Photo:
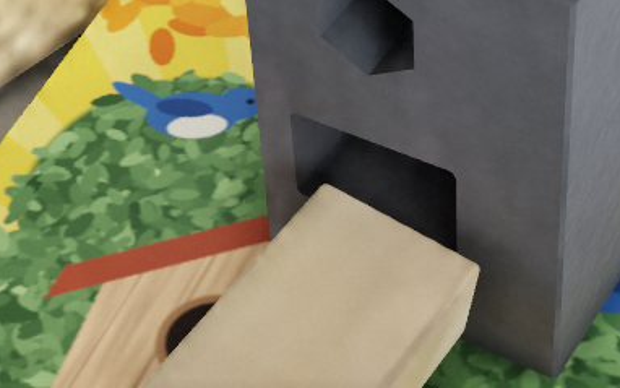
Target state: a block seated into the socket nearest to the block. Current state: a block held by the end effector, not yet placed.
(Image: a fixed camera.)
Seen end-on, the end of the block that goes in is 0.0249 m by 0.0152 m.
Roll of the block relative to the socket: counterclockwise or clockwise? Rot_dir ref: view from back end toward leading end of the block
Clockwise
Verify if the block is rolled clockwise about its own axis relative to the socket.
Yes
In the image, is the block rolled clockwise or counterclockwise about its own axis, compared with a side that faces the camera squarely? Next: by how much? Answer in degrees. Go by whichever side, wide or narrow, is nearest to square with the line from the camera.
16° counterclockwise
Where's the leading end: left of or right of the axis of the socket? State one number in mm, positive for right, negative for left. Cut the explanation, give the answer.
8.4
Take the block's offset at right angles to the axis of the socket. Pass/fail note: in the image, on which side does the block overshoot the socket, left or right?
Right
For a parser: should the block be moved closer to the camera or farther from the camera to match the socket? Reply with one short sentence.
It should be moved closer to the camera.
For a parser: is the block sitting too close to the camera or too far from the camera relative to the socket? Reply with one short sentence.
It is too far from the camera.
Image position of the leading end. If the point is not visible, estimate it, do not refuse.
(395, 255)
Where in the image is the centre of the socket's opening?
(373, 183)
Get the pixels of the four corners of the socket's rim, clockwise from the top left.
(289, 111), (456, 173), (456, 255), (297, 192)
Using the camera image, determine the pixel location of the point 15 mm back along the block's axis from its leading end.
(339, 326)
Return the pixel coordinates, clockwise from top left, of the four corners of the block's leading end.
(324, 178), (483, 263), (465, 330), (314, 246)
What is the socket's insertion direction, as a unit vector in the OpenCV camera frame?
[0.57, -0.59, 0.57]
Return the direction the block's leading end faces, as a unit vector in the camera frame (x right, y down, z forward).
[0.58, -0.57, 0.58]
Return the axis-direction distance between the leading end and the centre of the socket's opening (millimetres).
4.3
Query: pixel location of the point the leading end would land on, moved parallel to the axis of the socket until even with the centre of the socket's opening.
(410, 234)
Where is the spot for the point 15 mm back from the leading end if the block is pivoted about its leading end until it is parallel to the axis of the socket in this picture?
(340, 328)
